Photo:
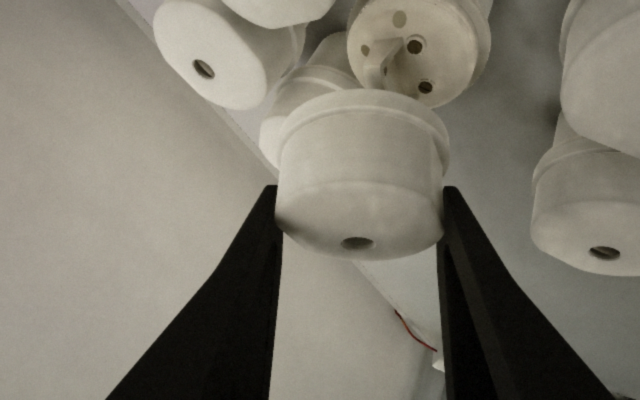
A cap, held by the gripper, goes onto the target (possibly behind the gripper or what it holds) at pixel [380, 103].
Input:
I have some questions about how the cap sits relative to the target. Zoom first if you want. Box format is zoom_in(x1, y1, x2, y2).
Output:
zoom_in(270, 60, 530, 320)
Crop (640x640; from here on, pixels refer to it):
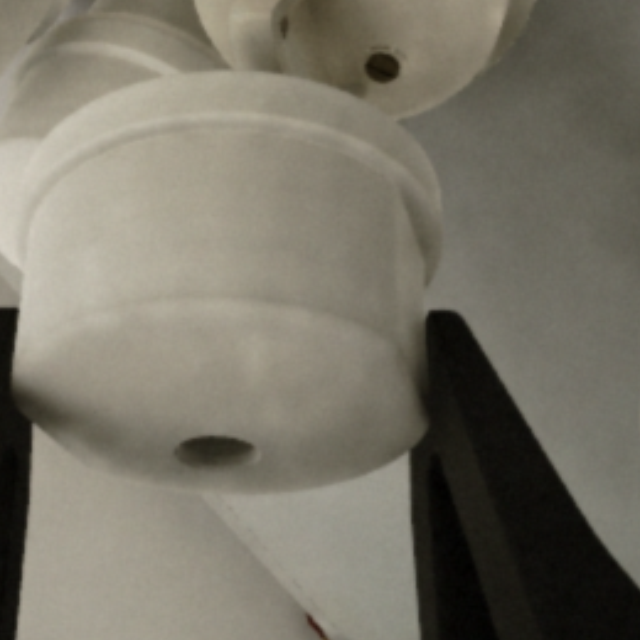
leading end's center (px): [224, 221]
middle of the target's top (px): [271, 106]
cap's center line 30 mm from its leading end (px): [217, 444]
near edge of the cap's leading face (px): [291, 73]
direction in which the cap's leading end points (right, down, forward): [0.08, -0.86, 0.50]
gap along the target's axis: 16.4 mm
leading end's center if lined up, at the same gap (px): [226, 199]
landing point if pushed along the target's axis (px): [268, 129]
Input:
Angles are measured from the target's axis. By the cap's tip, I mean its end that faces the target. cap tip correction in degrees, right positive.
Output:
18
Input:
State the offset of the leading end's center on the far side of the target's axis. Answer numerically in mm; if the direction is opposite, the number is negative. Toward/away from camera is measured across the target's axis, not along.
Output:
4.1
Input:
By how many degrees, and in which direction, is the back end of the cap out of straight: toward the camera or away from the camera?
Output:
4°, toward the camera
